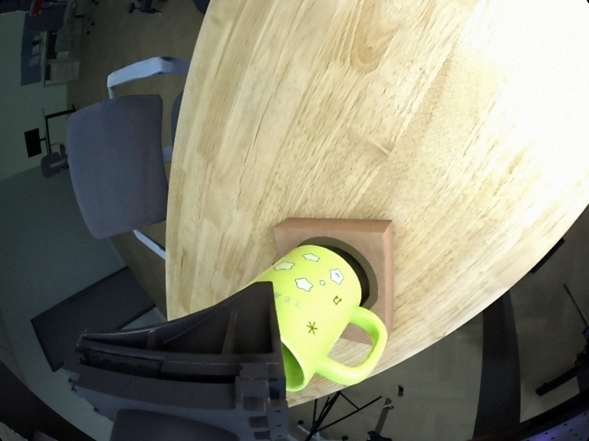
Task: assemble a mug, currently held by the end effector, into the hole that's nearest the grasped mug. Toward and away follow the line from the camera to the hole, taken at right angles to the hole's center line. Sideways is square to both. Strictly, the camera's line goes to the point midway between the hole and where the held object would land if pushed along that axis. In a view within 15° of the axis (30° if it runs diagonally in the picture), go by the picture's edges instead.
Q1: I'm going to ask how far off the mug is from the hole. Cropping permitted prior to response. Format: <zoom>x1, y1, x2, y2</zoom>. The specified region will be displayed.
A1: <zoom>230, 160, 440, 370</zoom>
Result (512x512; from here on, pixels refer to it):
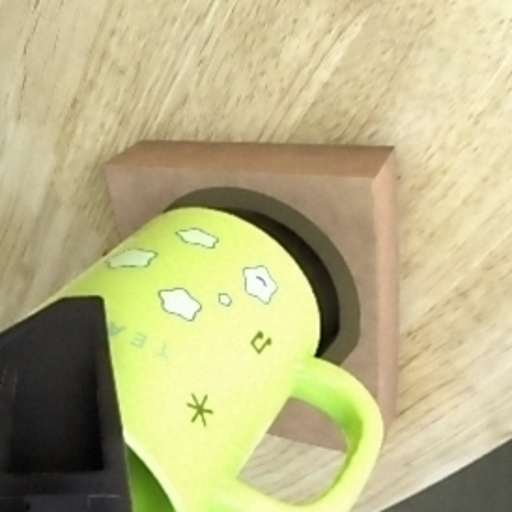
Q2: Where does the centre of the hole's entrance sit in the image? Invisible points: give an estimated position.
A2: (247, 295)
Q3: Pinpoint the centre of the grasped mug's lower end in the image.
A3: (221, 301)
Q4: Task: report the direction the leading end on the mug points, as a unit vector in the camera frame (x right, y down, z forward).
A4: [0.55, -0.36, 0.75]
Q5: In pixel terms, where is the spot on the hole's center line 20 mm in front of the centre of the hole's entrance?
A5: (226, 320)
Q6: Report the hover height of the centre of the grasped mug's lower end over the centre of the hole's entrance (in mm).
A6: 34
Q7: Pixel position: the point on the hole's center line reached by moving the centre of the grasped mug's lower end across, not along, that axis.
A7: (210, 339)
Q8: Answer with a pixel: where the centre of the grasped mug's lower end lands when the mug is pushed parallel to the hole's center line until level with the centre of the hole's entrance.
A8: (258, 258)
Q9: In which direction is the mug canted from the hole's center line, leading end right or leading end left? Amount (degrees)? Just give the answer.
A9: 0 degrees
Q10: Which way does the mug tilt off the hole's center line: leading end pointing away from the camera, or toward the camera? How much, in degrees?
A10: 1 degree toward
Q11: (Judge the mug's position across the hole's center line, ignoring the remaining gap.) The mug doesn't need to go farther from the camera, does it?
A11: Yes, it does.
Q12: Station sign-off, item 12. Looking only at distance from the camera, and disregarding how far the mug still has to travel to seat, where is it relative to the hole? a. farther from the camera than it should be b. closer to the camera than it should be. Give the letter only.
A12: b
